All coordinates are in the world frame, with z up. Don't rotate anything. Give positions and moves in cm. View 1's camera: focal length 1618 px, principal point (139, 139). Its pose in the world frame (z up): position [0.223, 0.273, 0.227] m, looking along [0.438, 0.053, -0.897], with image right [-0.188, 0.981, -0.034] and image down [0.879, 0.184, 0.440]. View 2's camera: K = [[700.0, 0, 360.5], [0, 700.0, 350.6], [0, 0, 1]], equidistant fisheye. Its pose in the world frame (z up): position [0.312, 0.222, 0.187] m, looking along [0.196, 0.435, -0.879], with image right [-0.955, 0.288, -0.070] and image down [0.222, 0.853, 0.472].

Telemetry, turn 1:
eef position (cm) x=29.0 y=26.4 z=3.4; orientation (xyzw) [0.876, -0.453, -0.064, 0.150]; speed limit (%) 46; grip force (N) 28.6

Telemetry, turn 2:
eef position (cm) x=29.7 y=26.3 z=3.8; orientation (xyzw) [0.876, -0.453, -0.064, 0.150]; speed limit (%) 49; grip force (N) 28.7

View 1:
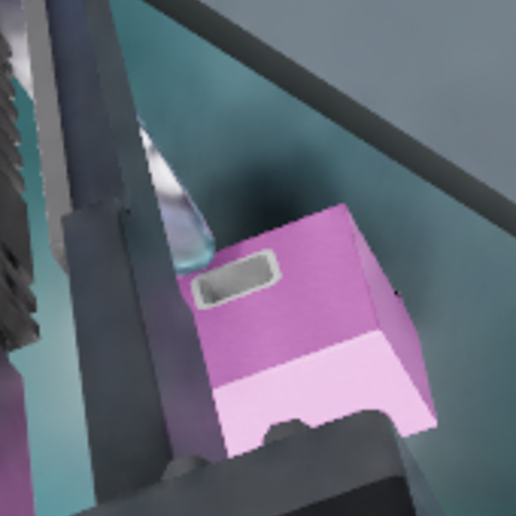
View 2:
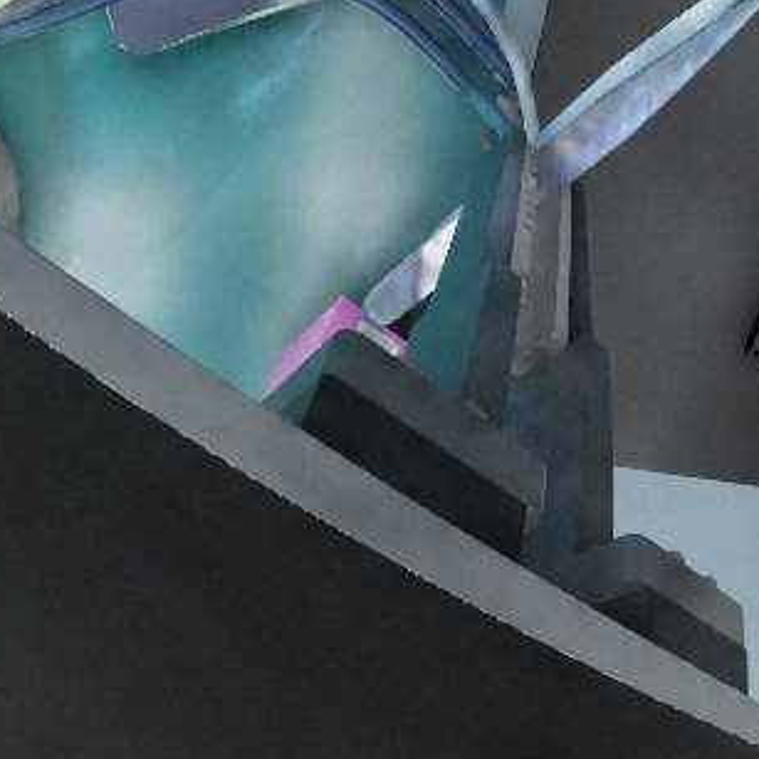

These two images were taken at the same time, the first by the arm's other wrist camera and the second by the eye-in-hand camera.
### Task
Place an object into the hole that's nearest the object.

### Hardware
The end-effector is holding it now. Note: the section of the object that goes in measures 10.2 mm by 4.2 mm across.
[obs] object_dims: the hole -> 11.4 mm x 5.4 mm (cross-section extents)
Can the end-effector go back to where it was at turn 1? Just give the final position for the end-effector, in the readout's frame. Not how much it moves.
x=29.0 y=26.4 z=3.4
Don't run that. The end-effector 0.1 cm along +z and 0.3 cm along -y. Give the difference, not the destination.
x=0.0 y=-0.3 z=0.1
